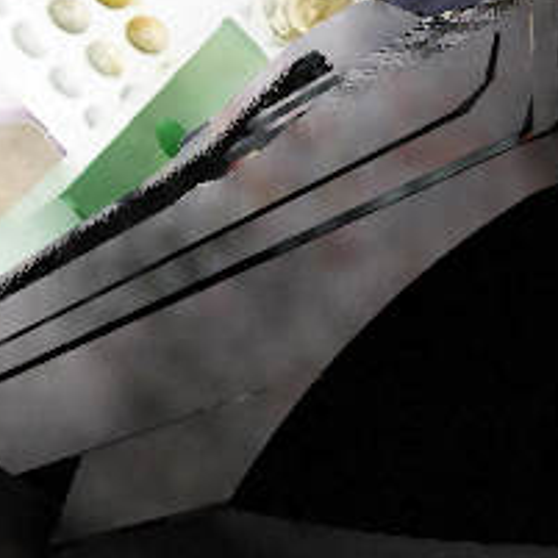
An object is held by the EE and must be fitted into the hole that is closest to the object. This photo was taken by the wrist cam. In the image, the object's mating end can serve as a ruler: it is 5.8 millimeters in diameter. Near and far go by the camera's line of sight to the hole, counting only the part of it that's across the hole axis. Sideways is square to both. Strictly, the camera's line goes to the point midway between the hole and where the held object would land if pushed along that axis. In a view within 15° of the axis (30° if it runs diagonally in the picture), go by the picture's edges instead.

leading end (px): (185, 152)
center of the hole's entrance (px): (177, 142)
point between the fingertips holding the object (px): (352, 48)
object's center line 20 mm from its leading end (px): (281, 93)
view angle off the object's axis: 59 degrees
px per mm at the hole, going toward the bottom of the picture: 5.8
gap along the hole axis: 3.6 mm
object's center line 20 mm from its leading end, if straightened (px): (275, 89)
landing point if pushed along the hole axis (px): (171, 163)
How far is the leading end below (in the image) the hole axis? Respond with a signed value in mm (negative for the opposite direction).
+2.2
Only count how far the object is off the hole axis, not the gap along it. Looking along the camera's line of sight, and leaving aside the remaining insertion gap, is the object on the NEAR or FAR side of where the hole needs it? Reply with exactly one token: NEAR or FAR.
NEAR
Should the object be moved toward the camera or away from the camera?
away from the camera
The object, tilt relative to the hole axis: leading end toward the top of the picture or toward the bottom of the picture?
up
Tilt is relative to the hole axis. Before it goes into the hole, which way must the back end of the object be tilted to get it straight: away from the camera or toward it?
The back end must be tilted 3° toward the camera.
